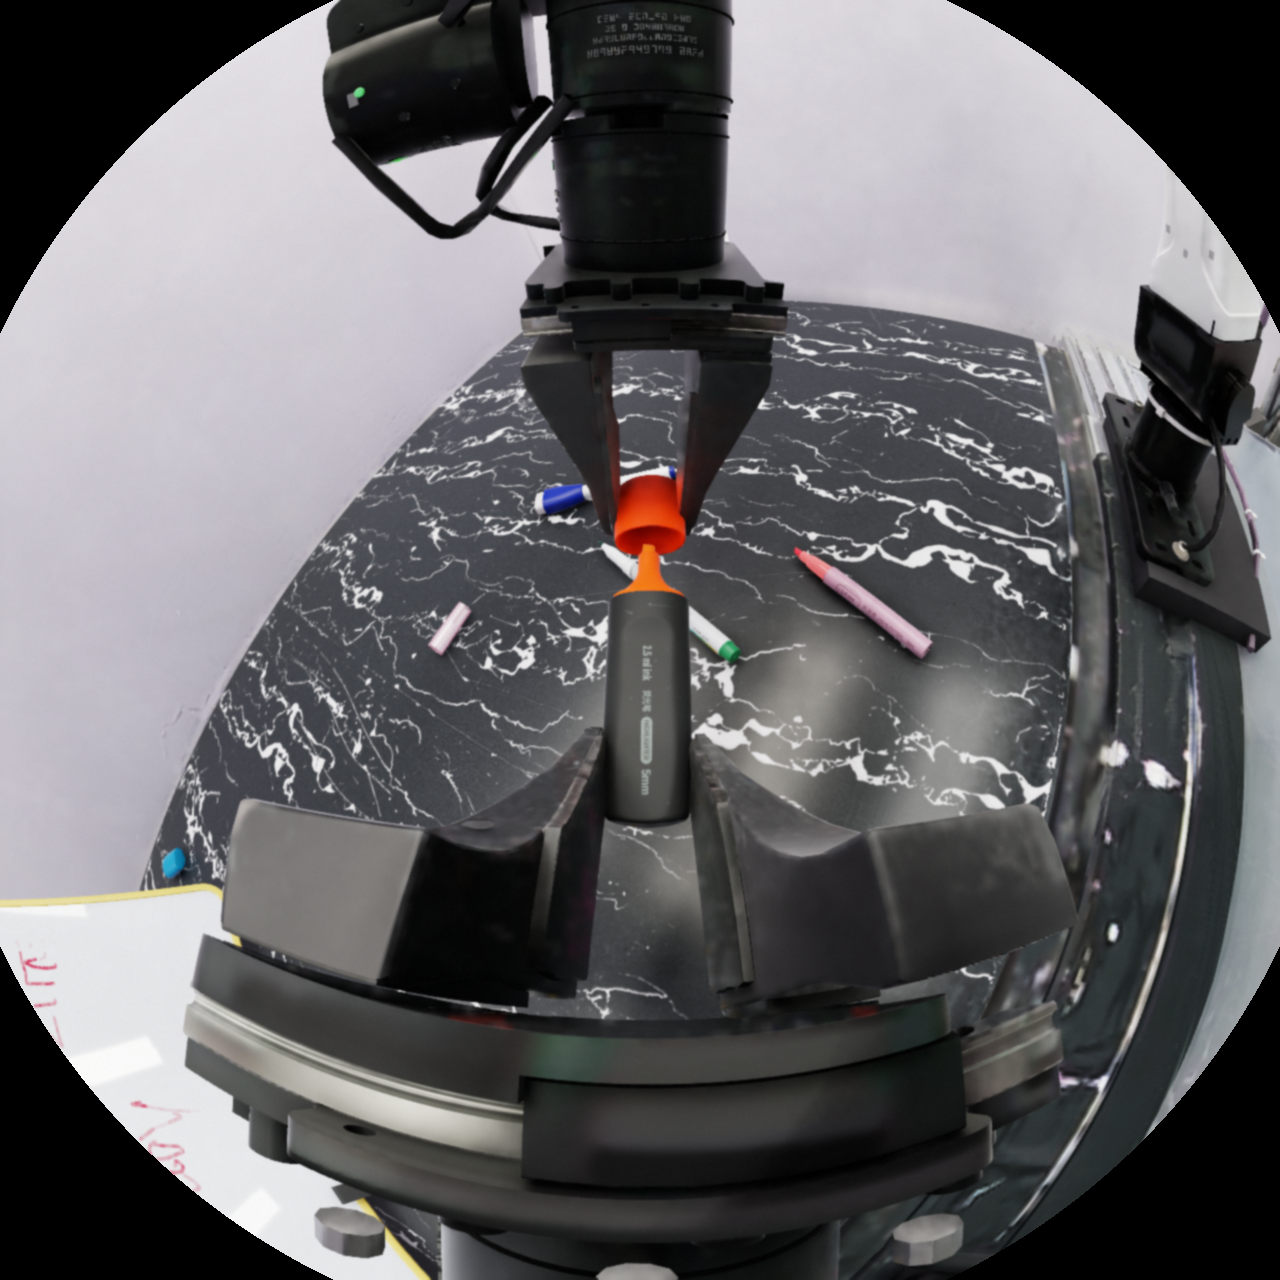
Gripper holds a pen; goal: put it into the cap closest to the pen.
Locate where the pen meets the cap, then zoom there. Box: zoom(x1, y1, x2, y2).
zoom(610, 500, 720, 610)
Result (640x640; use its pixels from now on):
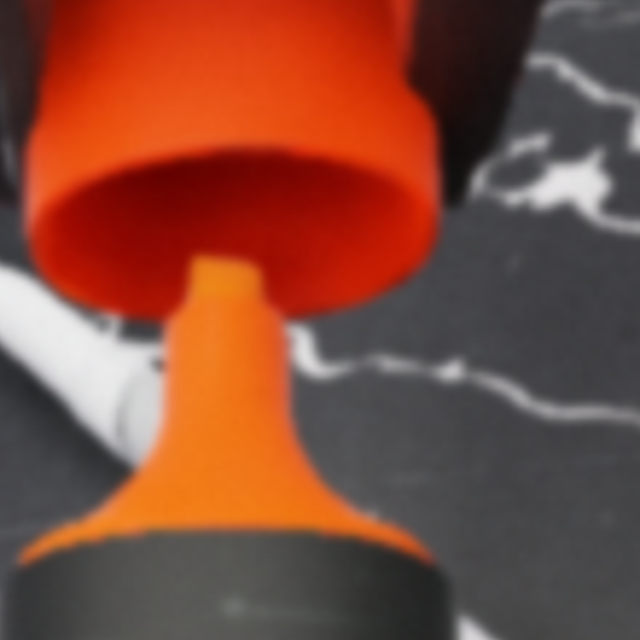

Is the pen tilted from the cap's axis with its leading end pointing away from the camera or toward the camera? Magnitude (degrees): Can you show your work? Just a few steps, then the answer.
If it were straight, the pen would be seen about 45° from end-on
It's seen about 49° from end-on
Its tail end leans 49 - 45 = 4° away from the camera, so its leading end points toward the camera
Answer: Toward, 4°
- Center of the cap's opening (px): (233, 237)
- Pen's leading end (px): (226, 256)
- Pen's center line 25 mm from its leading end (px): (223, 575)
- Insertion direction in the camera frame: [0.01, -0.83, 0.55]
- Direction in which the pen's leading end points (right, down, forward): [0.02, -0.87, 0.49]
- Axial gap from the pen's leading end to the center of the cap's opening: 1.6 mm
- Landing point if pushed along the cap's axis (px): (225, 238)
